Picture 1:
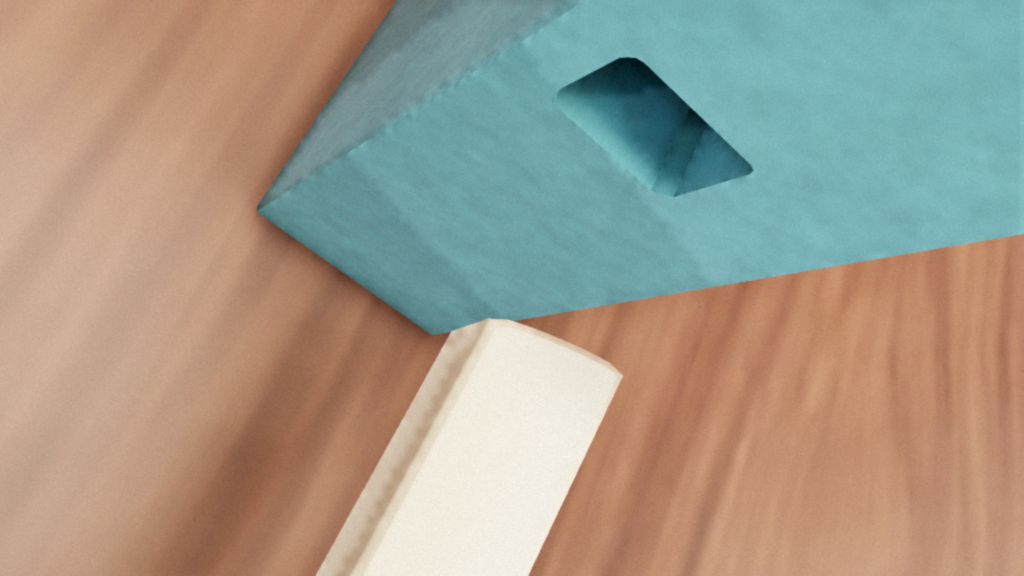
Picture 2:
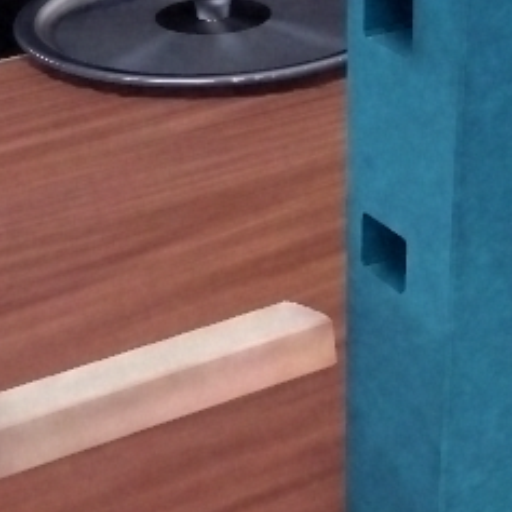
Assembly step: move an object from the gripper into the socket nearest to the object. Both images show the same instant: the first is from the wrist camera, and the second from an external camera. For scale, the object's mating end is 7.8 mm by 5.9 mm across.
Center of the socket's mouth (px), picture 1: (648, 133)
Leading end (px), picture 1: (544, 338)
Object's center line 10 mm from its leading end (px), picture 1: (456, 517)
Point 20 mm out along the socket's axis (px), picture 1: (470, 500)
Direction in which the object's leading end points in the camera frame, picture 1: [0.43, -0.82, 0.37]
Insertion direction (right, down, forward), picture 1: [0.42, -0.82, 0.39]
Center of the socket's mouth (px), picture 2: (383, 253)
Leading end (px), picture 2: (318, 330)
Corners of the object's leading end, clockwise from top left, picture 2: (298, 296), (334, 317), (338, 365), (303, 342)
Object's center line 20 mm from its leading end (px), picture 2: (149, 384)
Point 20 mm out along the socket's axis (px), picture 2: (221, 300)
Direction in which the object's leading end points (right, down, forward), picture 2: [0.88, -0.28, 0.37]
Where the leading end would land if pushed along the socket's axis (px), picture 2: (395, 306)
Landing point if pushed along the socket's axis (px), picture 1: (617, 188)

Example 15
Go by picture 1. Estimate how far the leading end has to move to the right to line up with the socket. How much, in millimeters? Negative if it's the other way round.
0.2

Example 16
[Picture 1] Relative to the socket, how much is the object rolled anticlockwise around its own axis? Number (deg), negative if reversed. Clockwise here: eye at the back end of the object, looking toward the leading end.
7

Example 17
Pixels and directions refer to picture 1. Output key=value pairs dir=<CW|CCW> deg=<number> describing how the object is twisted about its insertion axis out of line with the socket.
dir=CCW deg=7

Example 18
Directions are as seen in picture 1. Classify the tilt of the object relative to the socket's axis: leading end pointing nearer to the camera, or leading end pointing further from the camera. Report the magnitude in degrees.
1 deg nearer

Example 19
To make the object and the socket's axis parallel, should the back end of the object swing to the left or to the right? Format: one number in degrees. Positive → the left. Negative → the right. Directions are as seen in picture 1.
0

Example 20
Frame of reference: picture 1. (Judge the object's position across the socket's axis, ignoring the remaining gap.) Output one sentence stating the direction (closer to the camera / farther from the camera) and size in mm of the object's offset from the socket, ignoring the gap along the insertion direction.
The object is 6.0 mm farther from the camera.

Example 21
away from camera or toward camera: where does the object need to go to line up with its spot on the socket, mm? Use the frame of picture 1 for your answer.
toward camera, 6.0 mm

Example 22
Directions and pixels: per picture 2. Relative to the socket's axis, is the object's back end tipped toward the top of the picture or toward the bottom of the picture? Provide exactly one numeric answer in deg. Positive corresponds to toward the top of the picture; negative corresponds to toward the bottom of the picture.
-1
